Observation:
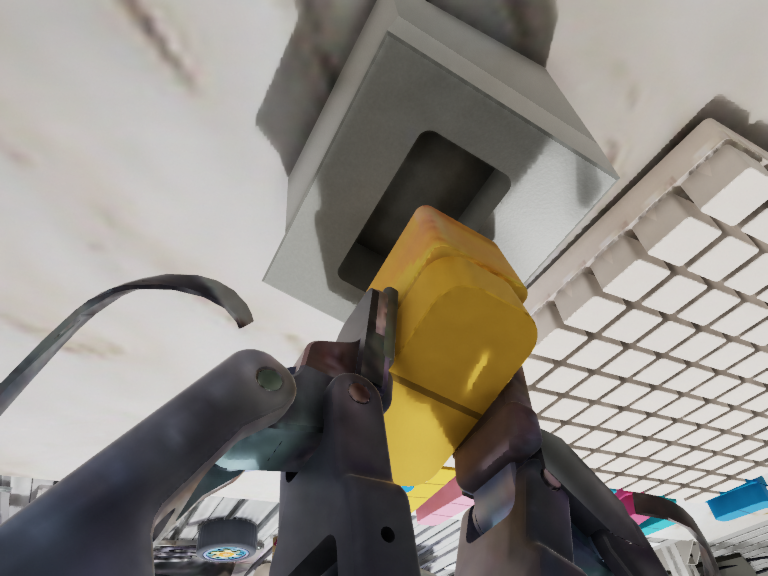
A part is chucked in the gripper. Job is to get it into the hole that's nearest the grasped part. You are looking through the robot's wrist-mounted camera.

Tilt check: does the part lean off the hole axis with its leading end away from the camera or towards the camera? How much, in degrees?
11° away

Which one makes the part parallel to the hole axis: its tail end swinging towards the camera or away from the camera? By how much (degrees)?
11° away

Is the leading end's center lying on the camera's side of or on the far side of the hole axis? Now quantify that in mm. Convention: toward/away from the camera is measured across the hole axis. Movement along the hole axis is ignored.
20.5 mm to the far side

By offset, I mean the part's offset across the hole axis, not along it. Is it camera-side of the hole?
No.

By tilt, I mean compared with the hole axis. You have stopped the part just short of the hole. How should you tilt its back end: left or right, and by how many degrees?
Left, 9°

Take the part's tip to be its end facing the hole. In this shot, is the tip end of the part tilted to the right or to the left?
It's tilted to the left.

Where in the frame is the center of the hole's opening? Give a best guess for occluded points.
(417, 232)

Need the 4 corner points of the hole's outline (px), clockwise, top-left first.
(424, 125), (516, 180), (411, 316), (333, 275)

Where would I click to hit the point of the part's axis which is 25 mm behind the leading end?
(420, 335)

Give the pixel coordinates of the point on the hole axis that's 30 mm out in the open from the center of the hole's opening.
(410, 278)

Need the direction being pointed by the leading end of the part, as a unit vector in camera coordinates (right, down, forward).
[-0.05, -0.40, 0.91]

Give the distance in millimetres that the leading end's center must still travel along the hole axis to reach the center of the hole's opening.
12.7 mm

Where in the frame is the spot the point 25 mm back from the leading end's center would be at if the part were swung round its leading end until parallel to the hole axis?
(406, 346)
